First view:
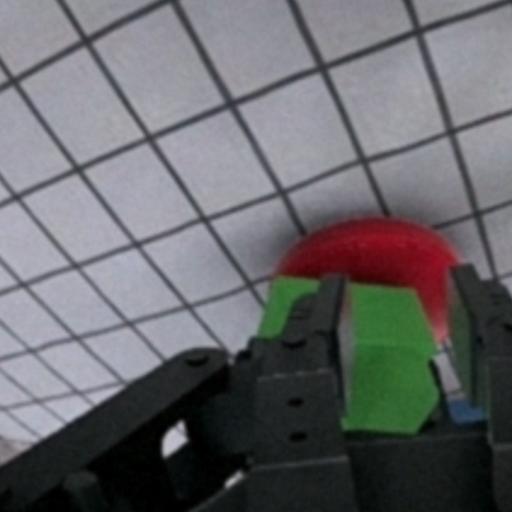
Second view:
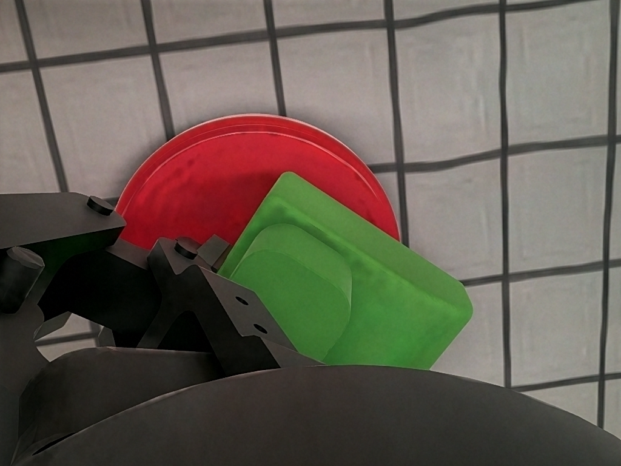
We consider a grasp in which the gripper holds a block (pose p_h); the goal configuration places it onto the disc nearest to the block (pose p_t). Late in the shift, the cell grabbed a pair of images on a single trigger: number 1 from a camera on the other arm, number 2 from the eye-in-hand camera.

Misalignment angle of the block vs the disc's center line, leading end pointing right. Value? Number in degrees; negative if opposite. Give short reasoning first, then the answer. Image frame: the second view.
Leading end at (318, 310)
20 mm back along its center line: (313, 339)
If it were straight, that would be at (323, 339)
The difference has a component of 10.3 px left
At about 3.58 px/mm, that's 10.3 / 3.58 = 2.9 mm
Its rear end leans asin(2.9 / 20) = 8° that way, so its leading end points right
Final answer: 8
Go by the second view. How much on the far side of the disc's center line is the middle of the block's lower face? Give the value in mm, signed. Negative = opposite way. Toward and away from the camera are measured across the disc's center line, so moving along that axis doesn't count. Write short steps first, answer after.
The second view: leading end at (318, 310), disc at (256, 268)
The first view: leading end at (327, 333), disc at (370, 313)
Let g be the gap along the axis, d the offset away from the second view's camera, and s the offset to the right in the second view
s ≈ 18.9 mm
In the second view it looks 11.7 mm out along the axis: 0.34 g + 0.93 d - 0.14 s = 11.7
In the first view it looks 6.6 mm out along the axis: 0.77 g - 0.63 d + 0.13 s = 6.6
Solving: g = 13.9 mm, d = 10.4 mm
Final answer: 10.4
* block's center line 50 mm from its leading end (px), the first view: (349, 423)
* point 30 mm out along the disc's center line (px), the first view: (376, 364)
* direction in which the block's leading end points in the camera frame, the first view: [-0.20, -0.59, 0.79]
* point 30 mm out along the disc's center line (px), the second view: (253, 304)
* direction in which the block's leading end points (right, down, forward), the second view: [0.08, -0.28, 0.96]
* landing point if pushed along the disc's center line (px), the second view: (315, 293)
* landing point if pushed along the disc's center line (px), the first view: (326, 310)
